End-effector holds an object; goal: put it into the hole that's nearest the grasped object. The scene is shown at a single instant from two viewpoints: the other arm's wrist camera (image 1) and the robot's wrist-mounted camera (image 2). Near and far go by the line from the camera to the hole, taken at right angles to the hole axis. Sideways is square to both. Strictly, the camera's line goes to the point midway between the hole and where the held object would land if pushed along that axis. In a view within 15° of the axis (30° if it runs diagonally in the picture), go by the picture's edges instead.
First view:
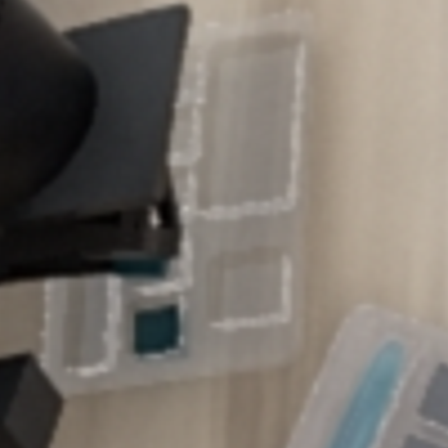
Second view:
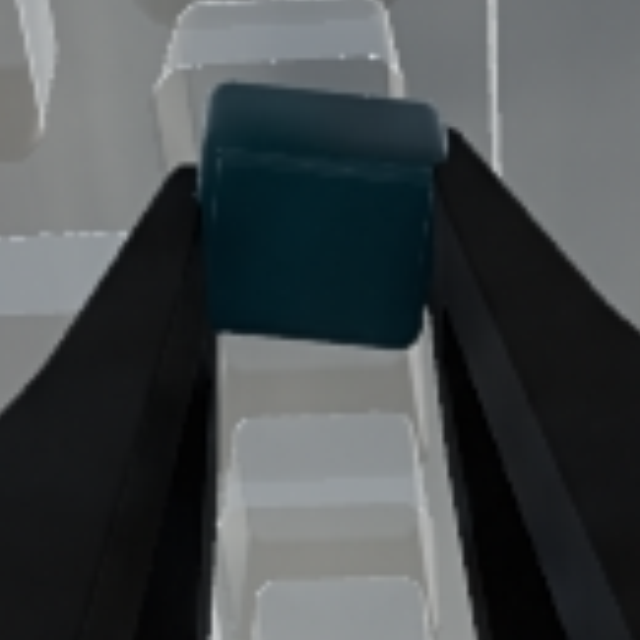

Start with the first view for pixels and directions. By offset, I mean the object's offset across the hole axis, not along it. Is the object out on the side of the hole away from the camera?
Yes

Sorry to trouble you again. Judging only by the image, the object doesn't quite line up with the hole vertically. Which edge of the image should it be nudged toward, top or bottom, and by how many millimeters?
Top, 1.6 mm

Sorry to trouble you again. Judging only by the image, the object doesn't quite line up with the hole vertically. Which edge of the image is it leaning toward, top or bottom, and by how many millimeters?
Bottom, 1.6 mm

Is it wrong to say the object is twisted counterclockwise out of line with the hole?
Yes

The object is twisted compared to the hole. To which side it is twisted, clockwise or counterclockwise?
Clockwise
